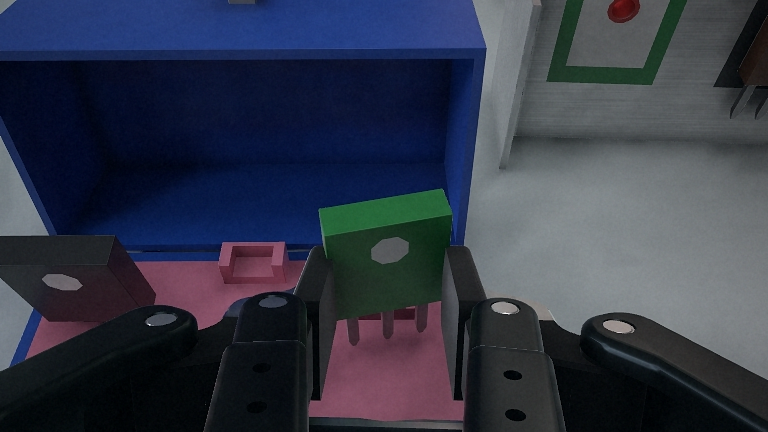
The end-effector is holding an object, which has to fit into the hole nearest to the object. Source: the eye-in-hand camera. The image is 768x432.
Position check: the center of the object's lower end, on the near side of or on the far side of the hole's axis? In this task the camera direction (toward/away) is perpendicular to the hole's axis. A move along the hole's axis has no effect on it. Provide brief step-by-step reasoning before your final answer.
Leading end at (387, 337), hole at (387, 314)
Gap along the axis ≈ 2.7 mm
Pushed straight in, it lands at (387, 342)
Its miss has a component of 27.8 px to the near side
Scale that way ≈ 2.92 px/mm
Offset = 27.8 / 2.92 = 9.5 mm
Answer: Near side
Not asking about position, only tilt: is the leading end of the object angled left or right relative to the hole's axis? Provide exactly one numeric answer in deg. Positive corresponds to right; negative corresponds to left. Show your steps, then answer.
Leading end at (387, 337)
50 mm back along its center line: (385, 222)
If it were straight, that would be at (388, 232)
The difference has a component of 3.0 px left
At about 4.28 px/mm, that's 3.0 / 4.28 = 0.7 mm
Its rear end leans asin(0.7 / 50) = 1° that way, so its leading end points right
Answer: 1
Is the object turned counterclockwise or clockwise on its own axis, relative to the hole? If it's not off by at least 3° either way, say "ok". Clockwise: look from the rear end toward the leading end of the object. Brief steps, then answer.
Across its leading end, its midline runs from (351, 344) to (423, 330)
Matched to the hole, that would run from (350, 338) to (424, 337)
So it's rolled about 12° counterclockwise
Answer: Counterclockwise
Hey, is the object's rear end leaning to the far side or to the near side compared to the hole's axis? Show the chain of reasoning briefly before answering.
If it were straight, the object would be seen about 29° from end-on
It's seen about 32° from end-on
Its rear end leans 32 - 29 = 3° to the far side, so its leading end points to the near side
Answer: Far side
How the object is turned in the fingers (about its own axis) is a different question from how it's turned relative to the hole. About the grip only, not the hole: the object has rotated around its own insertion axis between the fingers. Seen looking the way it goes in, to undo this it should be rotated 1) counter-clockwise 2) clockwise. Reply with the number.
2
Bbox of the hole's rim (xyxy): [346, 308, 427, 320]
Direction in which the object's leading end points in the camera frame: [0.01, 0.69, 0.73]
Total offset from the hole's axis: 9.5 mm
